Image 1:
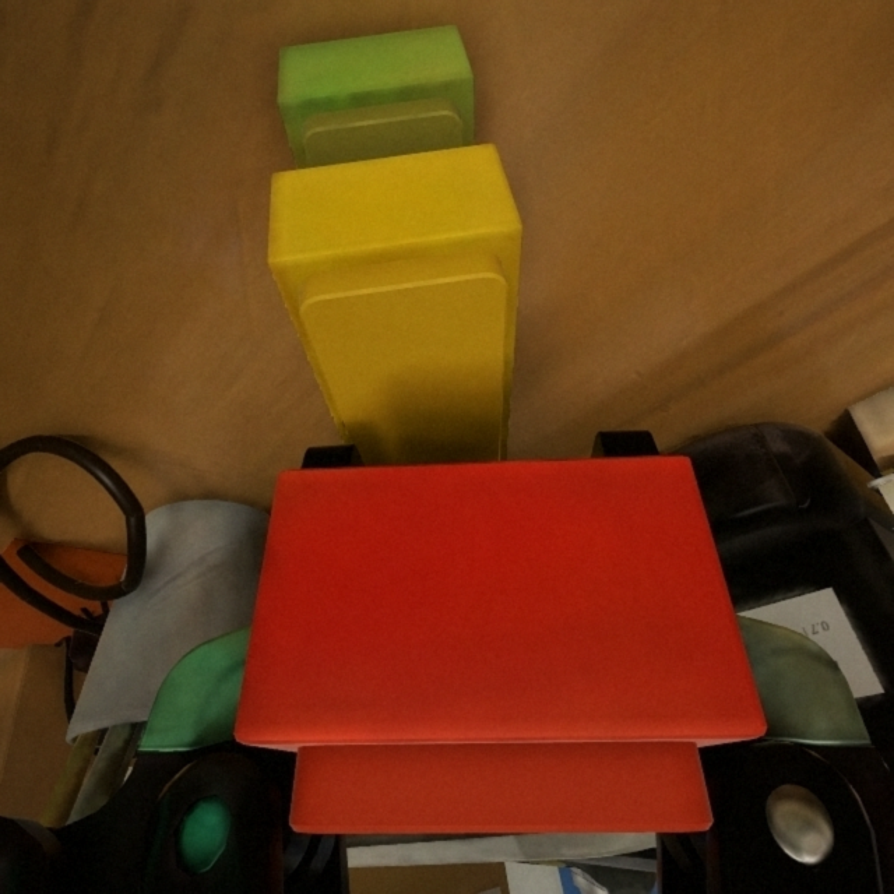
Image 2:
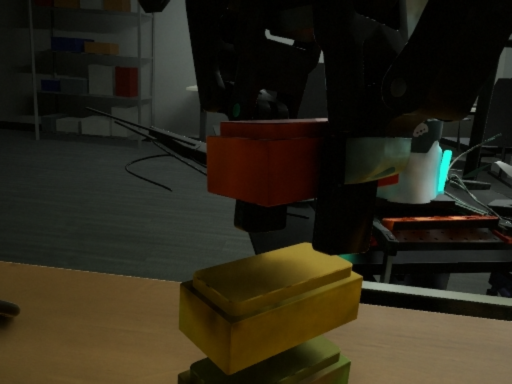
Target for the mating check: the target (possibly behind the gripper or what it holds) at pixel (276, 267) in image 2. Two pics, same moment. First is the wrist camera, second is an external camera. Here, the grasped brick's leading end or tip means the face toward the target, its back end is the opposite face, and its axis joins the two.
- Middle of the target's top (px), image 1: (424, 420)
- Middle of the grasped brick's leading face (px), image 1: (482, 585)
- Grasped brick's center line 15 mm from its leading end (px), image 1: (487, 716)
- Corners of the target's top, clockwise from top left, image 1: (289, 300), (511, 269), (499, 487), (374, 506)
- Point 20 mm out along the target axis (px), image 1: (438, 530)
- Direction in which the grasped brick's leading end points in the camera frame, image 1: [-0.01, -0.85, 0.52]
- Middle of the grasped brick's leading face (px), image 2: (307, 187)
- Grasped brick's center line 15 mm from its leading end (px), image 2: (307, 145)
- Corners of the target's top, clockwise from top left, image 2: (188, 271), (307, 240), (356, 264), (233, 305)
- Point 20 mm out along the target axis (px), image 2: (280, 216)
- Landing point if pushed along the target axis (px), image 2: (299, 268)
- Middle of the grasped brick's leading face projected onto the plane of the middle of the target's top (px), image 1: (449, 390)
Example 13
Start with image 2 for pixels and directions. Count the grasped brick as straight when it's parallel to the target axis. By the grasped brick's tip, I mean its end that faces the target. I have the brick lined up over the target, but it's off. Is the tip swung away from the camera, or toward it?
Toward the camera.
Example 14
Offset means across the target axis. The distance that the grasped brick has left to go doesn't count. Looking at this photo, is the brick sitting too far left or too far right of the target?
It's sitting too far right.
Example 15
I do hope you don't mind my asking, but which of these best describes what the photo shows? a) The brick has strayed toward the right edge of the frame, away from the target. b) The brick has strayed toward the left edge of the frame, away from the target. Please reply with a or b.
a
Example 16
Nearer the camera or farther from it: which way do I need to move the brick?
Nearer the camera.
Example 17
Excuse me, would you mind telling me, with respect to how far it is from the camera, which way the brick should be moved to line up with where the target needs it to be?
Nearer the camera
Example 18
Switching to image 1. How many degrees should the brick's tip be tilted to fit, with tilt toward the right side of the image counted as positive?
-7°
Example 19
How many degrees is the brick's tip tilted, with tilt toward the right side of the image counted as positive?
7°
